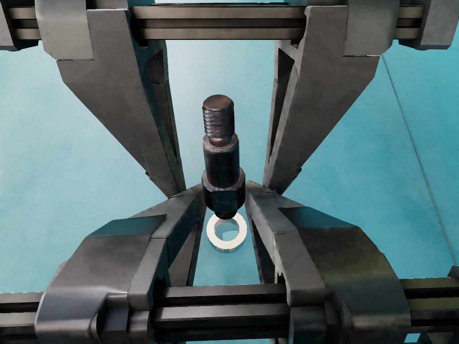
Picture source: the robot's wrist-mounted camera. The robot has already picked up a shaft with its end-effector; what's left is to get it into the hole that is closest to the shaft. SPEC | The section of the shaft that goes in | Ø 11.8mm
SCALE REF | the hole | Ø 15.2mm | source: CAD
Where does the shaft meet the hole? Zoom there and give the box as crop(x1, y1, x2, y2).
crop(150, 150, 290, 290)
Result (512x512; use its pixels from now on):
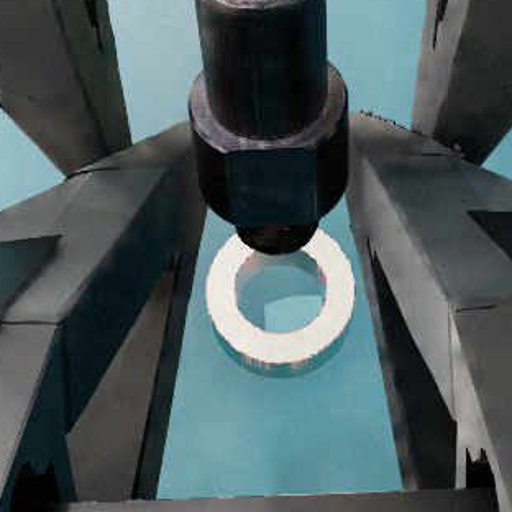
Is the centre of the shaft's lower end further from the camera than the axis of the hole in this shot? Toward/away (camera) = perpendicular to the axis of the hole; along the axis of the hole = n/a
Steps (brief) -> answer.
Bottom at (276, 226), hole at (280, 288)
Gap along the axis ≈ 34.3 mm
Pushed straight in, it lands at (280, 302)
Its miss has a component of 13.8 px nearer to the camera
Scale that way ≈ 5.8 px/mm
Offset = 13.8 / 5.8 = 2.4 mm
Final answer: No
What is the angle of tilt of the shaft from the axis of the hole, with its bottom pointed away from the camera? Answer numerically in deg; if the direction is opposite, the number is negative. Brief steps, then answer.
Bottom at (276, 226)
30 mm back along its center line: (264, 77)
If it were straight, that would be at (271, 132)
The difference has a component of 60.0 px further from the camera
At about 7.4 px/mm, that's 60.0 / 7.4 = 8.1 mm
Its top leans asin(8.1 / 30) = 16° that way, so its bottom points nearer to the camera
Final answer: -16
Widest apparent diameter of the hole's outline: 92 px
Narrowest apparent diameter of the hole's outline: 88 px
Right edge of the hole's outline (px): (326, 286)
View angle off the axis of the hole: 19°
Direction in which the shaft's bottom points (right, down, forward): [0.04, 0.70, 0.72]
